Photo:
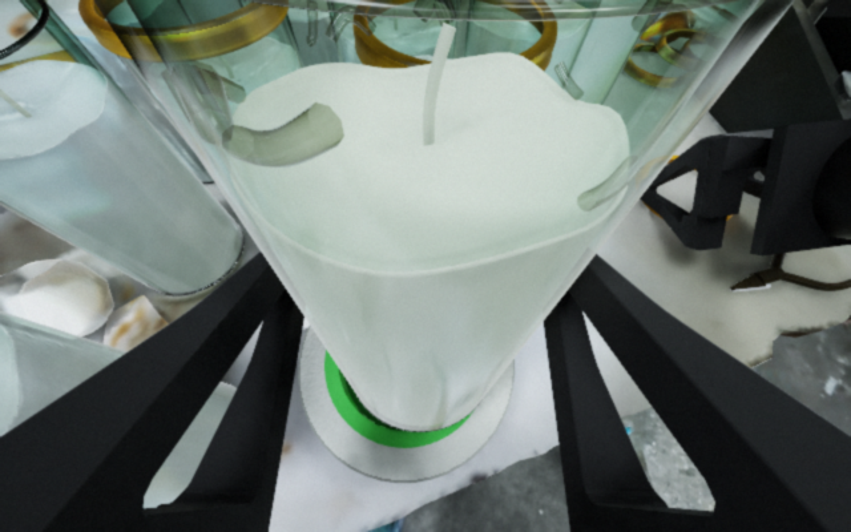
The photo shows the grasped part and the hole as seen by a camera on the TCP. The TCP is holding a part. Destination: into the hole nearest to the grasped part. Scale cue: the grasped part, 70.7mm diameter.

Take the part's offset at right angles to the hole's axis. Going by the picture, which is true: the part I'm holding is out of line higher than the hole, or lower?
lower
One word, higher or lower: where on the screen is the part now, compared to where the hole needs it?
lower
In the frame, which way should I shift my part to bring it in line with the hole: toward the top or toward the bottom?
top
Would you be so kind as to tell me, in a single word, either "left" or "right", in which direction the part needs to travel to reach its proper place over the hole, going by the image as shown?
left
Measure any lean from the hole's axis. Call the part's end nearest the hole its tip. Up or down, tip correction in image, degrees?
Up 6°
